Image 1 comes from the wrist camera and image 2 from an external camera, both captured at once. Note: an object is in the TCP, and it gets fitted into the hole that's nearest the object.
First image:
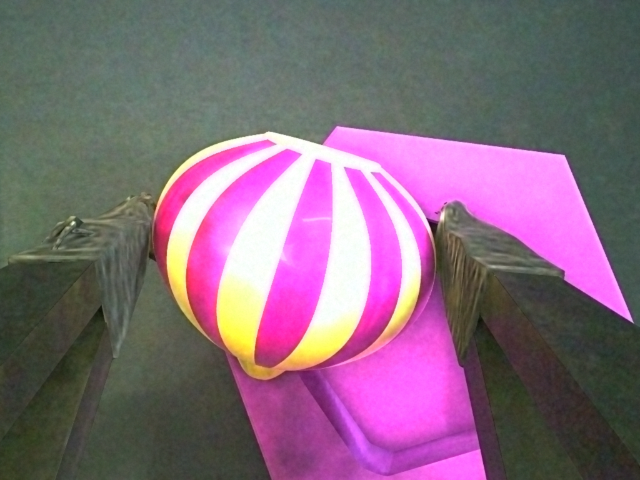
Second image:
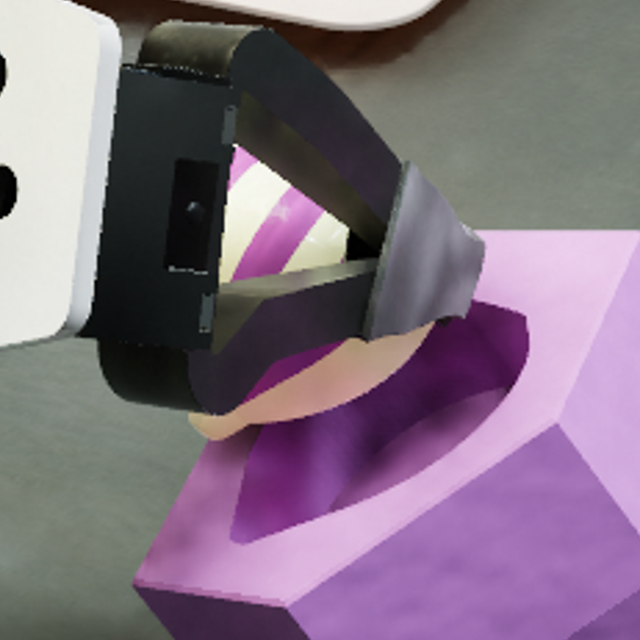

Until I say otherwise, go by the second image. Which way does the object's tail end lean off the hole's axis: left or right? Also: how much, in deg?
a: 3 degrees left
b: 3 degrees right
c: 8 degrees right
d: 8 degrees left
d
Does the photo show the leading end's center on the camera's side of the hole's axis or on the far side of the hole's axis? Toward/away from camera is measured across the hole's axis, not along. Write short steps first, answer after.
Leading end at [317, 298], hole at [381, 407]
Gap along the axis ≈ 9.3 mm
Pushed straight in, it lands at [350, 341]
Its miss has a component of 70.7 px away from the camera
Scale that way ≈ 2.33 px/mm
Offset = 70.7 / 2.33 = 30.3 mm
Answer: Far side
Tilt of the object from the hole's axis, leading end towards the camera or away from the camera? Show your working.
If it were straight, the object would be seen about 70° from end-on
It's seen about 51° from end-on
Its tail end leans 70 - 51 = 19° towards the camera, so its leading end points away from the camera
Answer: Away
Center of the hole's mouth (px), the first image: [416, 333]
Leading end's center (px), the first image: [294, 247]
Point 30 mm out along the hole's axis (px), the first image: [409, 355]
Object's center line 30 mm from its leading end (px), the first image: [294, 300]
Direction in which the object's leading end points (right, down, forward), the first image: [-0.03, -0.27, 0.96]
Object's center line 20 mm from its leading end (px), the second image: [244, 229]
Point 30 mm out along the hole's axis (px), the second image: [269, 259]
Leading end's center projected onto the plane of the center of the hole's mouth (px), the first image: [303, 247]
